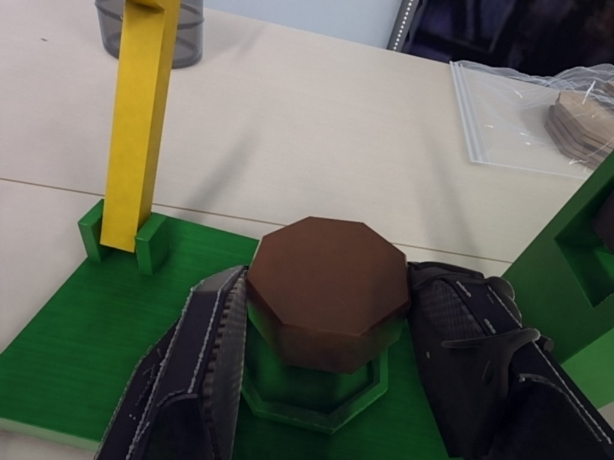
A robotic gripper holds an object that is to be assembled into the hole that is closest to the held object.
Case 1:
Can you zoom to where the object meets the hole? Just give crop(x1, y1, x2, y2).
crop(110, 130, 440, 460)
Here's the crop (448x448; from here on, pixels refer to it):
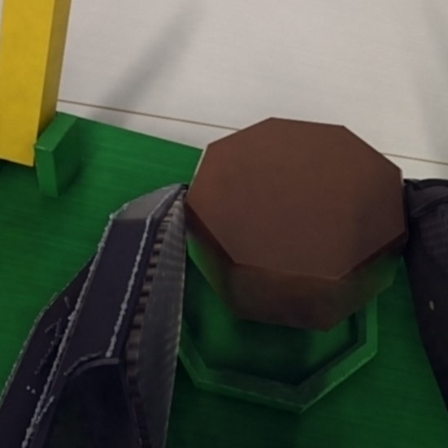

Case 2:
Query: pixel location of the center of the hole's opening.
(271, 279)

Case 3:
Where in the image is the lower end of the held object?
(292, 238)

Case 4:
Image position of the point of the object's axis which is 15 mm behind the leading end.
(297, 193)

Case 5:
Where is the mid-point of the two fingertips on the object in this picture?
(293, 189)

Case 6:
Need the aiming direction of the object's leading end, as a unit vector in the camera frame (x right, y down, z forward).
[-0.03, 0.77, 0.64]

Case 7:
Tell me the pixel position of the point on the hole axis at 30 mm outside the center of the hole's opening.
(301, 201)

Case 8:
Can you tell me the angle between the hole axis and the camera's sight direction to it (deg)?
33°

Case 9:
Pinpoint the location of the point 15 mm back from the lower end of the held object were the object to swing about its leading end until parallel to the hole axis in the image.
(309, 196)

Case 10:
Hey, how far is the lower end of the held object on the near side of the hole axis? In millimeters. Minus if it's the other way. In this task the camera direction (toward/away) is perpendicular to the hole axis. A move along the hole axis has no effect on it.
-3

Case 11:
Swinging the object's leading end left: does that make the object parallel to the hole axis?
Yes

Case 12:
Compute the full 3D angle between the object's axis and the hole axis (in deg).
10°
